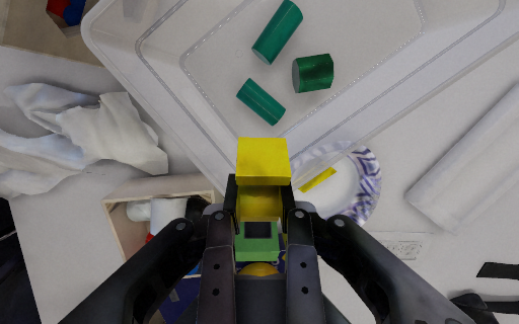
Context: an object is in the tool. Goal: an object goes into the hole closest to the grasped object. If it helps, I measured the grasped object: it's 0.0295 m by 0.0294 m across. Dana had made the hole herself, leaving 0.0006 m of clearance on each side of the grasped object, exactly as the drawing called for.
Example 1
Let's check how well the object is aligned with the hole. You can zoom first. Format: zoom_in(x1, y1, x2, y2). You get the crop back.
zoom_in(170, 94, 400, 324)
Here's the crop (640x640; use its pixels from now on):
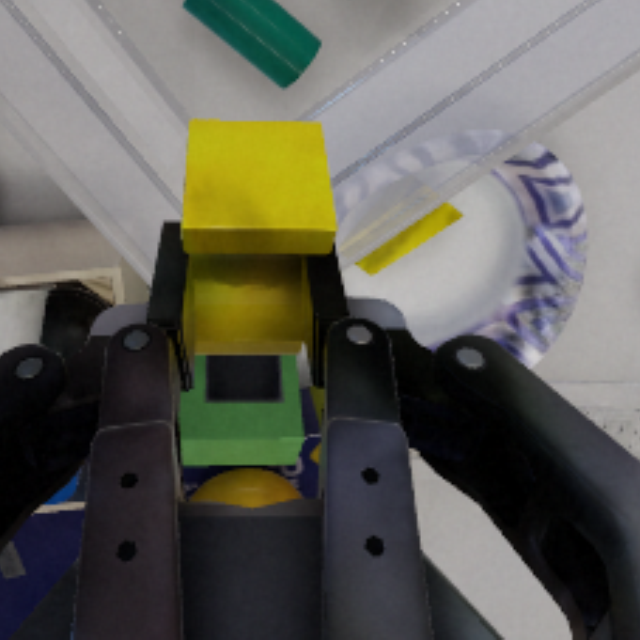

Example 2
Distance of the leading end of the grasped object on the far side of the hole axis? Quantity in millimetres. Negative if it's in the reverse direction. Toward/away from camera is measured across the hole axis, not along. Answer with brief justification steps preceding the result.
Leading end at (245, 305), hole at (243, 364)
Gap along the axis ≈ 89.9 mm
Pushed straight in, it lands at (233, 422)
Its miss has a component of 58.5 px toward the camera
Scale that way ≈ 2.34 px/mm
Offset = 58.5 / 2.34 = 25.0 mm
Answer: -25.0

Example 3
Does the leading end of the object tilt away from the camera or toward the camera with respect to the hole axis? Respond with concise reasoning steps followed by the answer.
If it were straight, the object would be seen about 31° from end-on
It's seen about 28° from end-on
Its tail end leans 31 - 28 = 3° toward the camera, so its leading end points away from the camera
Answer: Away

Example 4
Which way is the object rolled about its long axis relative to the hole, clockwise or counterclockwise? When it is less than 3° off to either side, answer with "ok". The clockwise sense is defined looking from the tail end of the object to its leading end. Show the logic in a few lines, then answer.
Across its leading end, its midline runs from (193, 304) to (296, 305)
Matched to the hole, that would run from (193, 305) to (296, 305)
So it's rolled about 0°
Answer: ok
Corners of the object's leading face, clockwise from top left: (195, 260), (292, 261), (300, 355), (191, 355)
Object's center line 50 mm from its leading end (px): (255, 195)
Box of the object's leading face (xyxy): [191, 260, 300, 355]
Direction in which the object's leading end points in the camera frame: [-0.05, 0.63, 0.77]
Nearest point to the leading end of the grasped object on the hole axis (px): (258, 237)
